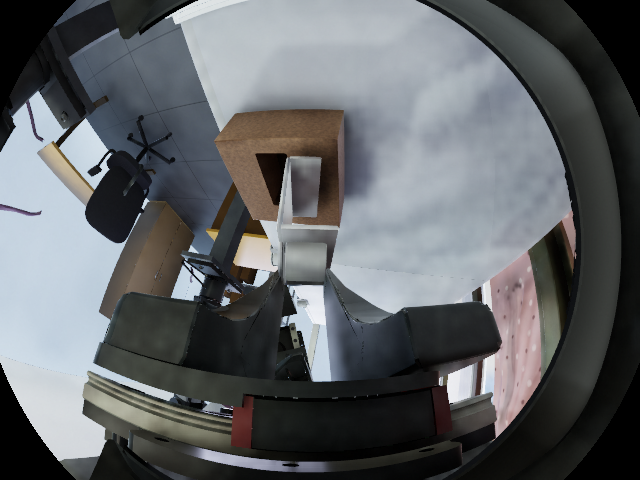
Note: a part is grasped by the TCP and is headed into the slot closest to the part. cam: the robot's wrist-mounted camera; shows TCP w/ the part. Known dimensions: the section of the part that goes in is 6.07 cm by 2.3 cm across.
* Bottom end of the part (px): (303, 188)
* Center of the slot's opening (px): (279, 182)
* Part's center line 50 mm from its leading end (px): (300, 245)
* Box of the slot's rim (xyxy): [254, 153, 299, 207]
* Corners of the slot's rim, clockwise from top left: (254, 153), (286, 153), (299, 207), (273, 205)
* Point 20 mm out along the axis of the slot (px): (271, 201)
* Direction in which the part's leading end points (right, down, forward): [-0.01, -0.83, 0.56]
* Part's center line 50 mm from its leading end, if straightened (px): (286, 247)
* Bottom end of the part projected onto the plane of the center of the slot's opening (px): (305, 180)
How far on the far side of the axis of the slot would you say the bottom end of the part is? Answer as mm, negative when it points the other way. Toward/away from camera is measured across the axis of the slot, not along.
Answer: -12.4
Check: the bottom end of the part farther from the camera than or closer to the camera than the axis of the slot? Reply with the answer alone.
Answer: Closer
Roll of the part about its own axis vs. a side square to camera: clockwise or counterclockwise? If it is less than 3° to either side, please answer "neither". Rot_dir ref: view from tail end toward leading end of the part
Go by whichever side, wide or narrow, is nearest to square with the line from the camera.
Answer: neither
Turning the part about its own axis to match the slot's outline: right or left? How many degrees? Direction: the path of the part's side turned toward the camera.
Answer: Left, 7°
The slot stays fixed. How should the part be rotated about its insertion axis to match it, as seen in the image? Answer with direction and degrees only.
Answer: counterclockwise 7 degrees
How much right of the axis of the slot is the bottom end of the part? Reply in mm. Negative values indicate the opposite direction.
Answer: 19.5
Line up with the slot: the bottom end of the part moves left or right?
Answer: Left
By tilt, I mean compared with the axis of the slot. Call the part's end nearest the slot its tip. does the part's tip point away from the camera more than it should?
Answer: yes
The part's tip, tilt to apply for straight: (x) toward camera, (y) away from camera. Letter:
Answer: x
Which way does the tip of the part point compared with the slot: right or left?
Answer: Left
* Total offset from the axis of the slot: 23.1 mm
